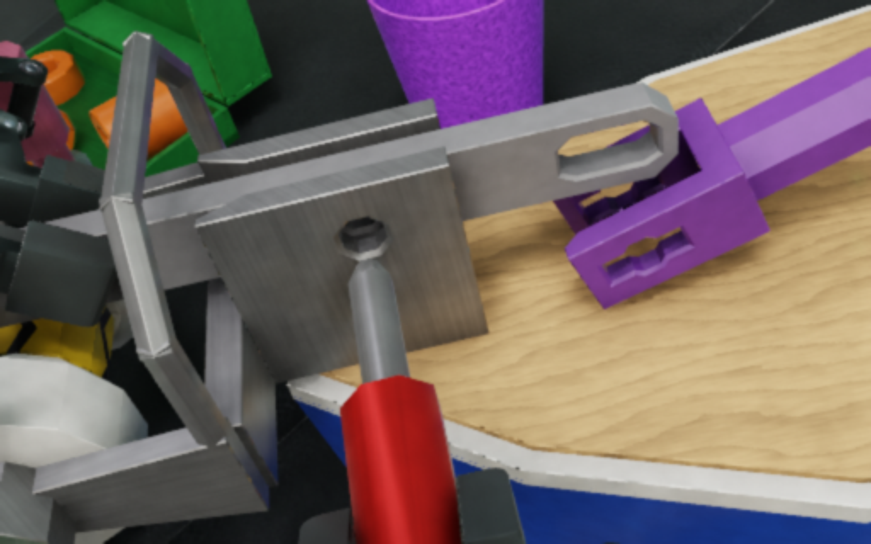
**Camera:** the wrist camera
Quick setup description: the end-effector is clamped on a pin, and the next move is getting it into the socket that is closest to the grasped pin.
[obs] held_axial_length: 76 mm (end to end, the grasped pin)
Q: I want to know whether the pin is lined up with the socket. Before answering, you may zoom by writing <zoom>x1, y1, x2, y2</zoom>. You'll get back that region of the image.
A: <zoom>230, 120, 480, 370</zoom>
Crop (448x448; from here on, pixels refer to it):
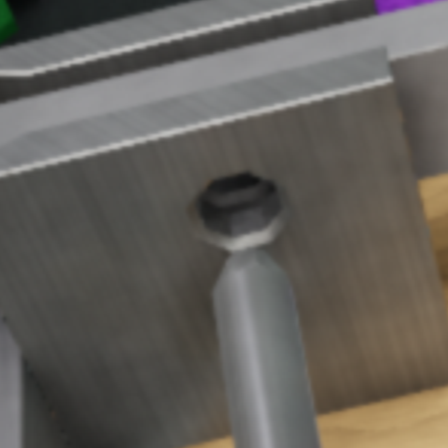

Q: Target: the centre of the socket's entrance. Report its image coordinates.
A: [240, 211]

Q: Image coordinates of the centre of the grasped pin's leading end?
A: [247, 260]

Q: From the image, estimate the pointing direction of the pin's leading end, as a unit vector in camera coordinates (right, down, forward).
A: [-0.16, -0.71, 0.68]

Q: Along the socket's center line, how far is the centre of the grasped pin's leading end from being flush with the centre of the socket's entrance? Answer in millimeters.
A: 9.5 mm

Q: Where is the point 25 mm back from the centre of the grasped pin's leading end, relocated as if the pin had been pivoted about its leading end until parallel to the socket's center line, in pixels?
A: [269, 442]

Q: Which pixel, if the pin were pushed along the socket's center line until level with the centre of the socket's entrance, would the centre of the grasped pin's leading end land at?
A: [240, 199]

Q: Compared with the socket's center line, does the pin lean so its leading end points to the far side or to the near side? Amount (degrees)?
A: near side, 0.6 deg

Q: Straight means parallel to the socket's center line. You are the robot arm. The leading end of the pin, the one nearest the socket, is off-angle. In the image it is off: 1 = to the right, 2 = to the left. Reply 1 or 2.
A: 2

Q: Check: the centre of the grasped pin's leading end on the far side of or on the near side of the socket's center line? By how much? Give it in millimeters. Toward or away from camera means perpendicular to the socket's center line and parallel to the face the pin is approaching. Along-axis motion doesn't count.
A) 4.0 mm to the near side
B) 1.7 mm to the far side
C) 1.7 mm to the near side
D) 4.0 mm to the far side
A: C

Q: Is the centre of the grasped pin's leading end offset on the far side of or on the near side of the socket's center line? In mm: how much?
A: near side, 1.7 mm

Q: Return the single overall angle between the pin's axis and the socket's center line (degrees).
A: 1.8 deg
